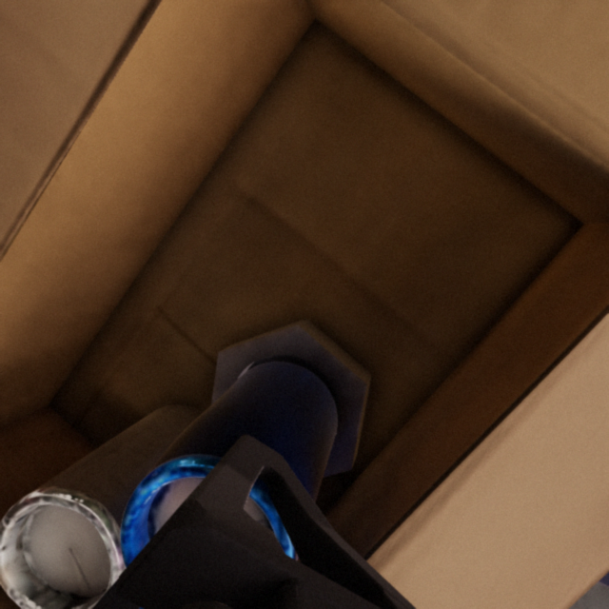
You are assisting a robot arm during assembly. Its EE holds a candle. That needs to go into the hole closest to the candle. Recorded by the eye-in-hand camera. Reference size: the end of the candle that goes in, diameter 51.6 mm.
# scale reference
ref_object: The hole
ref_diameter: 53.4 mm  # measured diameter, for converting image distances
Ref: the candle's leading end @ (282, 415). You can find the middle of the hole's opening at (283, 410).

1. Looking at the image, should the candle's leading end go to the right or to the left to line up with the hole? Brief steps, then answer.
Leading end at (282, 415), hole at (283, 410)
Gap along the axis ≈ 7.6 mm
Pushed straight in, it lands at (286, 410)
Its miss has a component of 2.5 px to the right
Scale that way ≈ 2.07 px/mm
Offset = 2.5 / 2.07 = 1.2 mm
=> left

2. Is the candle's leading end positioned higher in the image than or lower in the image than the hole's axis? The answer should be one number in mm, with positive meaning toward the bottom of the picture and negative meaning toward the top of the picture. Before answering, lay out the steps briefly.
Leading end at (282, 415), hole at (283, 410)
Gap along the axis ≈ 7.6 mm
Pushed straight in, it lands at (286, 410)
Its miss has a component of 0.7 px toward the top of the picture
Scale that way ≈ 2.07 px/mm
Offset = 0.7 / 2.07 = 0.3 mm
=> -0.3

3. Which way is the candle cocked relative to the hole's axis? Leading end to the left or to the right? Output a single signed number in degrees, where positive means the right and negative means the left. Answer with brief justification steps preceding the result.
Leading end at (282, 415)
30 mm back along its center line: (267, 440)
If it were straight, that would be at (263, 437)
The difference has a component of 4.0 px to the right
At about 2.37 px/mm, that's 4.0 / 2.37 = 1.7 mm
Its back end leans asin(1.7 / 30) = 3° that way, so its leading end points to the left
=> -3

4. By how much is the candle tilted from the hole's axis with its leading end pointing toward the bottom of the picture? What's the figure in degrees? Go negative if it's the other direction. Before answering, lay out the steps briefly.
Leading end at (282, 415)
30 mm back along its center line: (267, 440)
If it were straight, that would be at (263, 437)
The difference has a component of 2.9 px toward the bottom of the picture
At about 2.37 px/mm, that's 2.9 / 2.37 = 1.2 mm
Its back end leans asin(1.2 / 30) = 2° that way, so its leading end points toward the top of the picture
=> -2

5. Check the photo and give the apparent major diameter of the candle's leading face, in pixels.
112 px

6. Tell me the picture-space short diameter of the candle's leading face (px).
103 px

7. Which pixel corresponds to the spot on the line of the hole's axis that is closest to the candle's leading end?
(279, 415)
